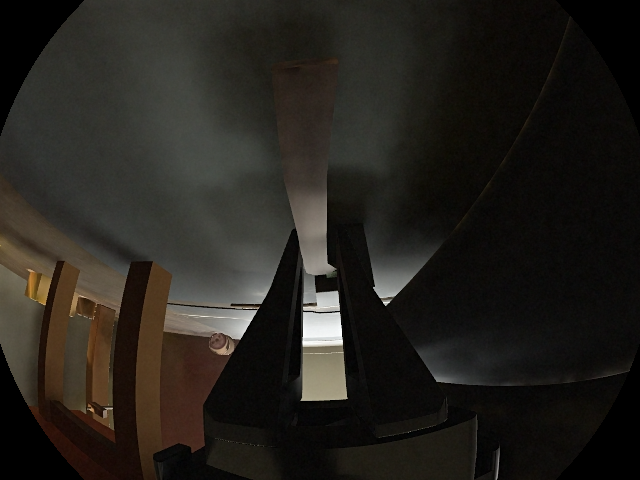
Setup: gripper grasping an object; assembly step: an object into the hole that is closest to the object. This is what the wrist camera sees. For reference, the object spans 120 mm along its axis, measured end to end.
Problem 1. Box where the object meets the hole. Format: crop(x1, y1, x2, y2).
crop(260, 200, 370, 310)
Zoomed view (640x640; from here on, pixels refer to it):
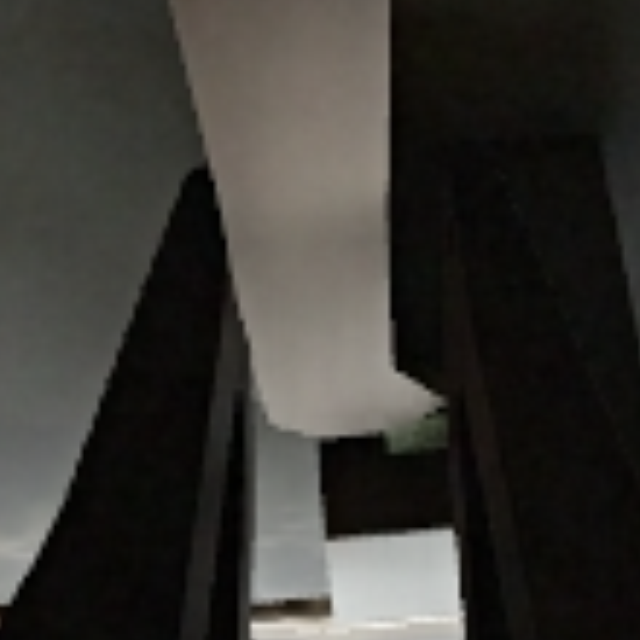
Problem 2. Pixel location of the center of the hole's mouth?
(469, 428)
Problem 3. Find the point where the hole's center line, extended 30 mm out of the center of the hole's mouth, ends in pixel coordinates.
(491, 305)
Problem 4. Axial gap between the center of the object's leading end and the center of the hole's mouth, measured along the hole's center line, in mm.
6.6 mm
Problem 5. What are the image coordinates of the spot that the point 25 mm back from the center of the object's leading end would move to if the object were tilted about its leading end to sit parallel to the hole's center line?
(350, 317)
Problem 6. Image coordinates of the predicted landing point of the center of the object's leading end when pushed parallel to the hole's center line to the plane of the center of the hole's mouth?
(355, 446)
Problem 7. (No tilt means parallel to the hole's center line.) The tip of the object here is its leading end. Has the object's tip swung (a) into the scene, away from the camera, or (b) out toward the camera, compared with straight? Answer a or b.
a
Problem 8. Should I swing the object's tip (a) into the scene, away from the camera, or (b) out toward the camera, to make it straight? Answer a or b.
b
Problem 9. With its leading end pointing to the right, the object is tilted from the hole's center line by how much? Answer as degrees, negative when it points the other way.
-1
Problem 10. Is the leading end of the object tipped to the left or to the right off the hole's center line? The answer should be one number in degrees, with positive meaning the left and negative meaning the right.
1
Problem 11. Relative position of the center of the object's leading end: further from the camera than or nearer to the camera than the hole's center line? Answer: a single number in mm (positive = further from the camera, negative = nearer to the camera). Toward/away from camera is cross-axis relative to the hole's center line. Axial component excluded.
-2.9
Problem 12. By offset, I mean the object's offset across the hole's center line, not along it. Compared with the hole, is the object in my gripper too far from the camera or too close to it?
It's too close to the camera.
